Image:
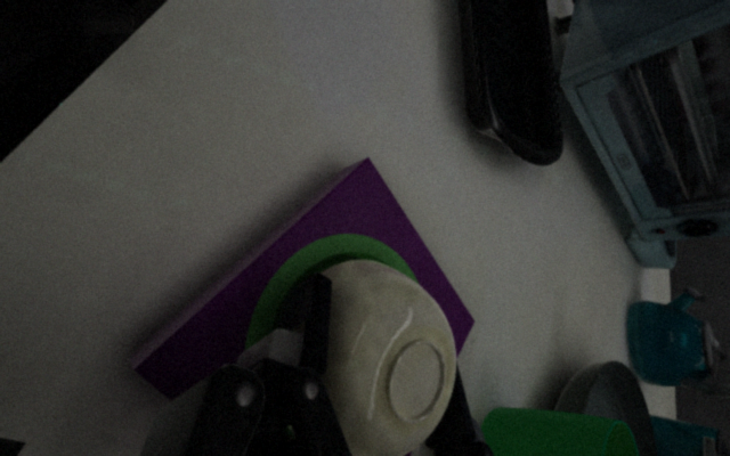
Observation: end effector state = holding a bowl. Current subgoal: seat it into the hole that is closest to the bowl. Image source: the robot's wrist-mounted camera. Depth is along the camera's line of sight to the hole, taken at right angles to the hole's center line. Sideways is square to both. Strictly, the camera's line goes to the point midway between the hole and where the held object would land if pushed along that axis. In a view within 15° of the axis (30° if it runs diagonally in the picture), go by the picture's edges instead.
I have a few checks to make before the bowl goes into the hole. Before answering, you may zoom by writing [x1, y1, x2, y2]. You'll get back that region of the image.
[180, 136, 500, 456]
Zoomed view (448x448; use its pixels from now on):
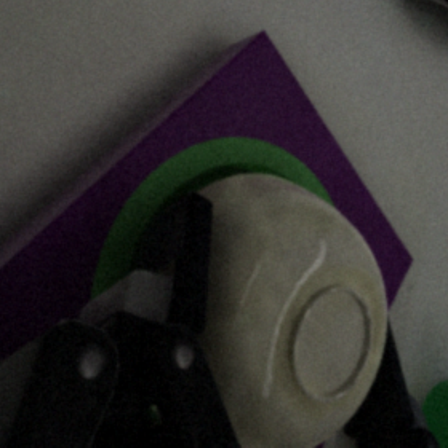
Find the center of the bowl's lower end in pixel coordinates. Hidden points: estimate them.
[251, 301]
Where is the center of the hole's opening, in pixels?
[247, 292]
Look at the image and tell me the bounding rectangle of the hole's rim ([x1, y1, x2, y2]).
[121, 163, 336, 440]
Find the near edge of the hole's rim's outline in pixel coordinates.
[129, 261]
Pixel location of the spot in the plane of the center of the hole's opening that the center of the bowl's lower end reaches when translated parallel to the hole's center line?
[240, 298]
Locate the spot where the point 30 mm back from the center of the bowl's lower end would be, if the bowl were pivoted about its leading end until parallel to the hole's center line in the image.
[319, 319]
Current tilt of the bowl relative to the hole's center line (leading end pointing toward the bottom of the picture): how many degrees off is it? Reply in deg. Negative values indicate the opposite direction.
-6.0
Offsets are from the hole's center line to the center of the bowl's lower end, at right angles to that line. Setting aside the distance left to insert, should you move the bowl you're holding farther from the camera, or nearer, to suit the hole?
Farther
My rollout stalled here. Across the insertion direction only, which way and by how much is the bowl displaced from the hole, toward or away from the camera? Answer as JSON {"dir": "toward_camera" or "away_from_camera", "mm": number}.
{"dir": "toward_camera", "mm": 2.2}
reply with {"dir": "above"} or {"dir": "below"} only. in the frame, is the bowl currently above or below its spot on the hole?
{"dir": "below"}
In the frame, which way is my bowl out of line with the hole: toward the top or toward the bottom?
bottom
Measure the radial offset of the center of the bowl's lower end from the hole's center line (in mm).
3.1 mm
